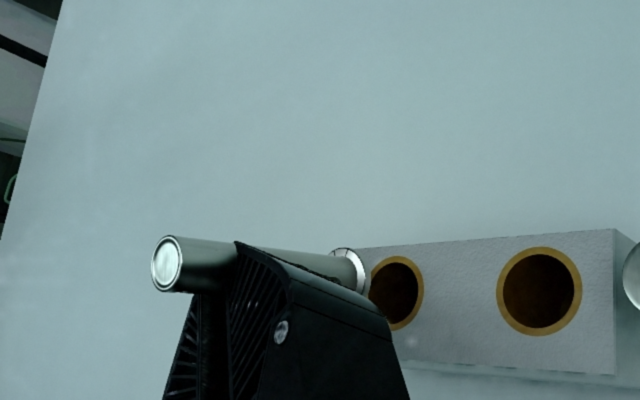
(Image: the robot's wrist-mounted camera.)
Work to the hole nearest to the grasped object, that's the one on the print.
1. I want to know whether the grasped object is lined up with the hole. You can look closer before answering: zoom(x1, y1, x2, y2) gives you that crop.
zoom(140, 10, 530, 400)
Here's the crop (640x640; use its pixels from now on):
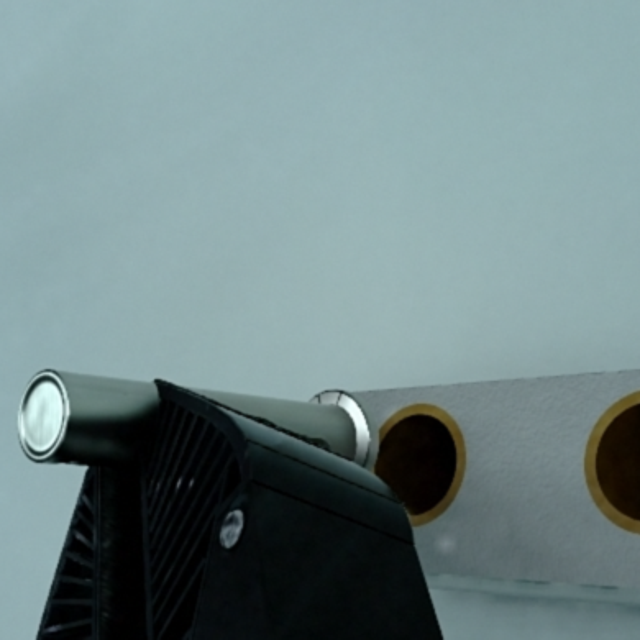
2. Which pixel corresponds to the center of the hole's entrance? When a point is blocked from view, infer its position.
(414, 464)
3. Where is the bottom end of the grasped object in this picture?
(340, 442)
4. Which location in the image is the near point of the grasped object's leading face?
(378, 454)
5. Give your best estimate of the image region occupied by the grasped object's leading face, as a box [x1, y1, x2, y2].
[302, 390, 380, 495]
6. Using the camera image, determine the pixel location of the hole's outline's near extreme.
(454, 476)
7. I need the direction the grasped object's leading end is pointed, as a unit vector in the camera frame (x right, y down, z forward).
[0.70, 0.15, 0.70]
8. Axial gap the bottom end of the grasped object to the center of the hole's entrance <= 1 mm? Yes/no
no
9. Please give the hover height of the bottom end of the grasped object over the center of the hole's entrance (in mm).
23.0
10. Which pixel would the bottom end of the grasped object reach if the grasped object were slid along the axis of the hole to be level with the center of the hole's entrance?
(415, 465)
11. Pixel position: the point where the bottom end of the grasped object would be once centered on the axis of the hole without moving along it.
(338, 441)
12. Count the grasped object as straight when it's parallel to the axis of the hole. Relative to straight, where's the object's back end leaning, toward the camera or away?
It's leaning toward the camera.
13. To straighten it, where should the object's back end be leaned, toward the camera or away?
It should be leaned away from the camera.
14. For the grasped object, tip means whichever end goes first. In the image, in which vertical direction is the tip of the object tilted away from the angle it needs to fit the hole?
Up
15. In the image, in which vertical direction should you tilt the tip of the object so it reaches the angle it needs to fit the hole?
Down
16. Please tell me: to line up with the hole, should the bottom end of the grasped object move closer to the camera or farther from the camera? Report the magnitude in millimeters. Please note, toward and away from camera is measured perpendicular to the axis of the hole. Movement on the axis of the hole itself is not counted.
0.4 mm farther
